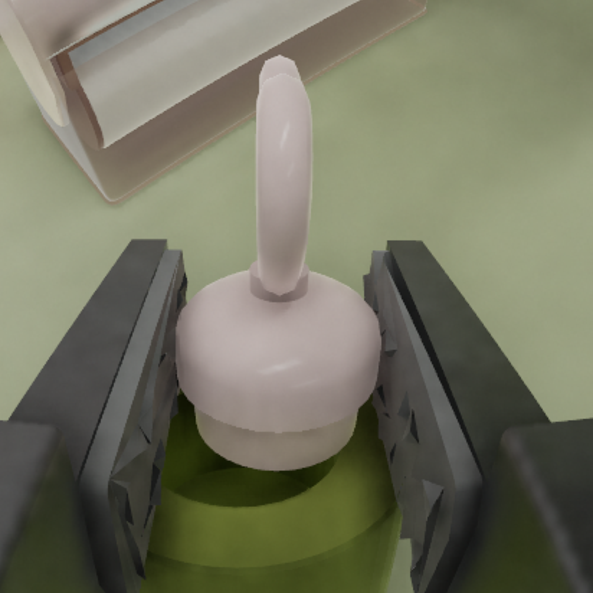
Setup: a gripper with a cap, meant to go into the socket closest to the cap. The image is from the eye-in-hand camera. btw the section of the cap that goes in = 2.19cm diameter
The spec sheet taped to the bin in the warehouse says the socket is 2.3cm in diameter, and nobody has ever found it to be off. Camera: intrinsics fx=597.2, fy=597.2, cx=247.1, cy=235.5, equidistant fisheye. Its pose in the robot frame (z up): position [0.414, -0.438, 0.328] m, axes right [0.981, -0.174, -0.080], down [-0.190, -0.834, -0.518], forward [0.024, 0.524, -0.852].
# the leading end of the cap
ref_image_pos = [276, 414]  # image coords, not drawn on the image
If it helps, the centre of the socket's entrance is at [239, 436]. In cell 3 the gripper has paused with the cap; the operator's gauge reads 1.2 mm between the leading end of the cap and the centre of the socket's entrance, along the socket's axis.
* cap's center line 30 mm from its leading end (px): [280, 163]
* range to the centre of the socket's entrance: 6.9 cm
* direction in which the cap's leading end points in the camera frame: [0.01, 0.92, 0.39]
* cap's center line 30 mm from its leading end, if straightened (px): [278, 158]
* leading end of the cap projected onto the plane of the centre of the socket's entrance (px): [275, 422]
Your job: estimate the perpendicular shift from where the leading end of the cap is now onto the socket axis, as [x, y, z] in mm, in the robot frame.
[-4.4, -1.3, 1.9]
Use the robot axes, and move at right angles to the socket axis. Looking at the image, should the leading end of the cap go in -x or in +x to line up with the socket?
-x
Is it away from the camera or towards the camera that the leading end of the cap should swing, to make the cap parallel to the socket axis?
towards
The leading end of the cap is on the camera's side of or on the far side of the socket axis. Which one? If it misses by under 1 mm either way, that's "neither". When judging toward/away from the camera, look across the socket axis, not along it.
far side
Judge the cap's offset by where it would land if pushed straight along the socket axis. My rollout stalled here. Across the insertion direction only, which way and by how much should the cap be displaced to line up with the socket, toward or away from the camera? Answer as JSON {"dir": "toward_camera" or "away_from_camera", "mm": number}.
{"dir": "toward_camera", "mm": 2.6}
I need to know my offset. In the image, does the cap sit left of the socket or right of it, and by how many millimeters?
Right of it, 4.2 mm
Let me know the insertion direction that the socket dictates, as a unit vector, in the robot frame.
[-0.16, -0.62, -0.77]
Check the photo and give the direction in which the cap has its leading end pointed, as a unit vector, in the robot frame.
[-0.16, -0.57, -0.81]
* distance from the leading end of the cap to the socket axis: 4.9 mm
